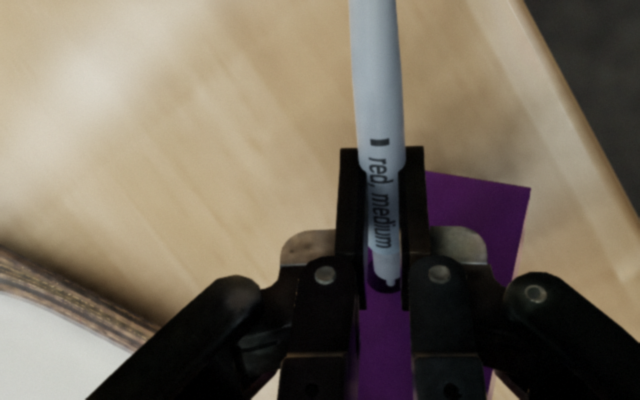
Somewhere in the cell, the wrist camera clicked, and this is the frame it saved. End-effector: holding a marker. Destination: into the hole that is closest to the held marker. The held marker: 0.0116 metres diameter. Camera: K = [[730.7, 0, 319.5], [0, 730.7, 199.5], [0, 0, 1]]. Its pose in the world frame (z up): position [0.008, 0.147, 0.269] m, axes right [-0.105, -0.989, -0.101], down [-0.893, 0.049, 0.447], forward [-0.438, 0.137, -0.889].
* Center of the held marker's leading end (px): (390, 284)
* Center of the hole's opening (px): (388, 273)
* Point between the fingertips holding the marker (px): (384, 175)
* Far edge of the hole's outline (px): (385, 254)
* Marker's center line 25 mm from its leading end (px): (387, 232)
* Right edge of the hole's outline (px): (411, 270)
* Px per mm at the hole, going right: 3.3
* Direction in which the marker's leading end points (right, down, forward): [0.11, 0.66, 0.75]
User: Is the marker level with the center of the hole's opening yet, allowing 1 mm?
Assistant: Yes
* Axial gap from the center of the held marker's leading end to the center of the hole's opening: 0.2 mm
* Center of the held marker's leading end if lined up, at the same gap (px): (388, 273)
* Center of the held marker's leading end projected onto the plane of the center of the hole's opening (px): (390, 285)
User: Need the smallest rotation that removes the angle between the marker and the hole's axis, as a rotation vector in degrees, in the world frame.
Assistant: [-1, -4, 1]
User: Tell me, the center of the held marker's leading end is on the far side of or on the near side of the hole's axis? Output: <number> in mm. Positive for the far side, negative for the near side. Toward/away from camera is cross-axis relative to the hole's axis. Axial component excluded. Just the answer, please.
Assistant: -4.1
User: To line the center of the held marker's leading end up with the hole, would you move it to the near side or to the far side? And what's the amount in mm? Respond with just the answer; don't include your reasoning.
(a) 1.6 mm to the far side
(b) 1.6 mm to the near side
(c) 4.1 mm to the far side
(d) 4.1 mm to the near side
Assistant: c
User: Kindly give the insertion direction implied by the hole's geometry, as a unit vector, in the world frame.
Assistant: [-0.90, 0.00, -0.44]
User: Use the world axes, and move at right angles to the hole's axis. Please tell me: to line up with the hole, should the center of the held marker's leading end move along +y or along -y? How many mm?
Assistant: 0.8 mm +y
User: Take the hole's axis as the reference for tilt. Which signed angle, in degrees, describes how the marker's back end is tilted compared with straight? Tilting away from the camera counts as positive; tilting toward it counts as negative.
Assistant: +3°
